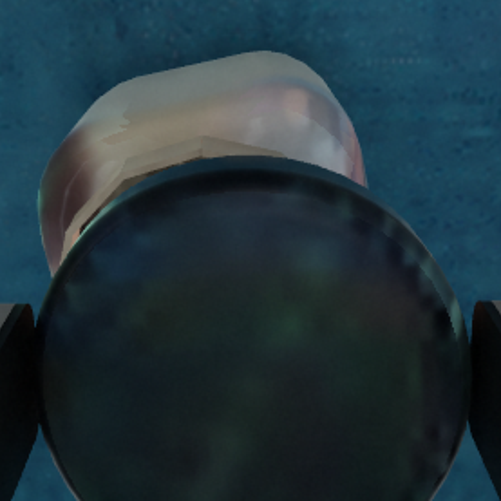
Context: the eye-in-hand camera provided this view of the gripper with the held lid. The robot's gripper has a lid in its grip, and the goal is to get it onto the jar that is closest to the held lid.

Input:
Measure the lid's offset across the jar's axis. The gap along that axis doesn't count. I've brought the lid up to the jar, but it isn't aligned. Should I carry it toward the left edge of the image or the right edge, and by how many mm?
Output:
The left edge, 7.5 mm
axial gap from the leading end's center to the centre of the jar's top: 35.5 mm
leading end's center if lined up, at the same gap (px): (200, 387)

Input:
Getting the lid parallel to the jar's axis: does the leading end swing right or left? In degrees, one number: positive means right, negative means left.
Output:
0.1
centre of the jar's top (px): (209, 300)

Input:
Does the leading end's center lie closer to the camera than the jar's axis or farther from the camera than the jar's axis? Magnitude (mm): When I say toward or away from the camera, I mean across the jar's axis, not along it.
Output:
closer, 5.3 mm

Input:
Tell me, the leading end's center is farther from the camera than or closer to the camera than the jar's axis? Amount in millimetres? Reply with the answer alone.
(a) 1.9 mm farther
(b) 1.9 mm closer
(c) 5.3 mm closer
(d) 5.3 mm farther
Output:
c
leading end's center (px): (248, 360)

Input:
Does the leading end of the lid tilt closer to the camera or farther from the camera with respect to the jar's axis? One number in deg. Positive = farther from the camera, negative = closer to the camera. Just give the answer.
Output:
1.7

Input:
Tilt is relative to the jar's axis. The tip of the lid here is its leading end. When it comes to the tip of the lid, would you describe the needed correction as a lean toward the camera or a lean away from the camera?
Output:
Toward
